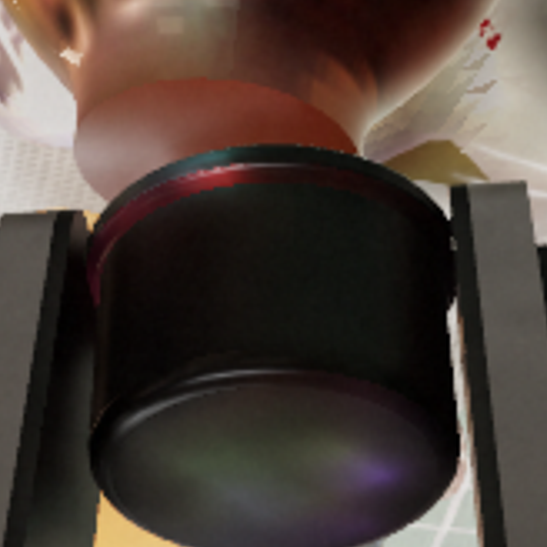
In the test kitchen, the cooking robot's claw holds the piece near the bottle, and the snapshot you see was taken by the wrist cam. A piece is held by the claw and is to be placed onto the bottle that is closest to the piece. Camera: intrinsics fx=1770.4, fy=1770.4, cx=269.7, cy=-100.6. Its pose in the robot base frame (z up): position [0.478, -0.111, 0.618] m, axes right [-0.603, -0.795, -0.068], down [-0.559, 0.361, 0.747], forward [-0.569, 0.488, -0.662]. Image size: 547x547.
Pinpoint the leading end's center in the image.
(272, 263)
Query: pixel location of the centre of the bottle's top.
(216, 163)
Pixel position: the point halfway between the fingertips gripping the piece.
(273, 316)
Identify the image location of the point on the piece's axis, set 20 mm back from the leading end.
(274, 465)
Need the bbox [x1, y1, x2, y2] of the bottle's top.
[73, 77, 362, 239]
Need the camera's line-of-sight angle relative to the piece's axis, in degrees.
54 degrees
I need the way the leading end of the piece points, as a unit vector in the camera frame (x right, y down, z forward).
[-0.01, -0.67, 0.74]
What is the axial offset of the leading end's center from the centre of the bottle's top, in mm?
8 mm
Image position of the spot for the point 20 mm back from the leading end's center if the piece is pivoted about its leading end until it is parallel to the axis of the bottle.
(255, 478)
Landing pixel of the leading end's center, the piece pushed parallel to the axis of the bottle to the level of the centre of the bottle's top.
(277, 190)
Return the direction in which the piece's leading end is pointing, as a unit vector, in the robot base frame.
[-0.04, 0.13, -0.99]
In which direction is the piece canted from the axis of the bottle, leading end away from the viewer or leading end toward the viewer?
away
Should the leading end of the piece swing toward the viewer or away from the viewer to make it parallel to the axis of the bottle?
toward
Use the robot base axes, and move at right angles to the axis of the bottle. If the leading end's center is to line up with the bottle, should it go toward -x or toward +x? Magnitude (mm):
+x, 7 mm
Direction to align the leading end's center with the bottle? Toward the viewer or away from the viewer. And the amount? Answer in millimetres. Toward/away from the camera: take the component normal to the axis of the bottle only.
toward, 4 mm
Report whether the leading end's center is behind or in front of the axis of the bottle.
behind
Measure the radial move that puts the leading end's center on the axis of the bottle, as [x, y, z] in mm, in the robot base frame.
[6.6, 2.0, 0.0]
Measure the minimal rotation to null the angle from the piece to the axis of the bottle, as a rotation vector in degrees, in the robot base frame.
[-7, -2, 0]
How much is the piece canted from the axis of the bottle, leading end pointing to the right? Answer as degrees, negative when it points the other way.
-4
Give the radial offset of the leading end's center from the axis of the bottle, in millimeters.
7 mm
